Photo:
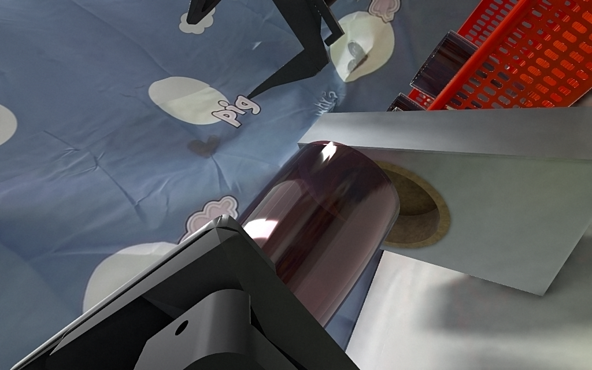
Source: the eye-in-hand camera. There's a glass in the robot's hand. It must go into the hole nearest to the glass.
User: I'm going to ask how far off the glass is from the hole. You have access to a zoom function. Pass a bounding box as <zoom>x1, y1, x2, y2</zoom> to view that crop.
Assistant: <zoom>190, 0, 540, 350</zoom>
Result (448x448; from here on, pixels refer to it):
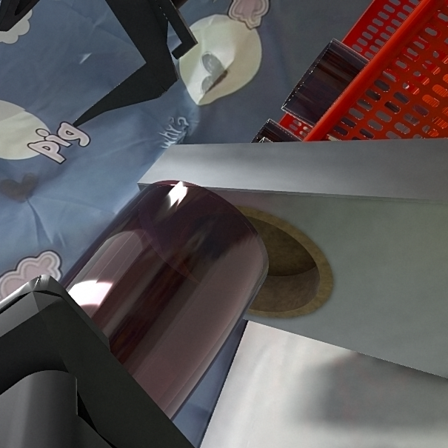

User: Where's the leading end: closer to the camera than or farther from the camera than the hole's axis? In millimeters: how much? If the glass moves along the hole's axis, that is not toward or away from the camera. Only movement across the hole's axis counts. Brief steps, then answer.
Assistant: Leading end at (194, 242), hole at (241, 267)
Gap along the axis ≈ 13.2 mm
Pushed straight in, it lands at (204, 225)
Its miss has a component of 20.8 px closer to the camera
Scale that way ≈ 1.17 px/mm
Offset = 20.8 / 1.17 = 17.8 mm
Answer: closer, 17.8 mm

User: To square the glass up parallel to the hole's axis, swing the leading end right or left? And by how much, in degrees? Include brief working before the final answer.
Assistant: Leading end at (194, 242)
50 mm back along its center line: (138, 315)
If it were straight, that would be at (147, 320)
The difference has a component of 10.8 px left
At about 2.3 px/mm, that's 10.8 / 2.3 = 4.7 mm
Its tail end leans asin(4.7 / 50) = 5° that way, so its leading end points right
Answer: left, 5°

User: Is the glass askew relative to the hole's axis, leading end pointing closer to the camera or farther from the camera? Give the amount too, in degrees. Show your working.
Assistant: If it were straight, the glass would be seen about 52° from end-on
It's seen about 55° from end-on
Its tail end leans 55 - 52 = 3° farther from the camera, so its leading end points closer to the camera
Answer: closer, 3°
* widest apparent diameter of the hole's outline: 148 px
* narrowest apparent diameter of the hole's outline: 87 px
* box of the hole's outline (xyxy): [178, 213, 320, 311]
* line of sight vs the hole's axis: 52°
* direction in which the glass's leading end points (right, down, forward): [0.59, -0.64, 0.49]
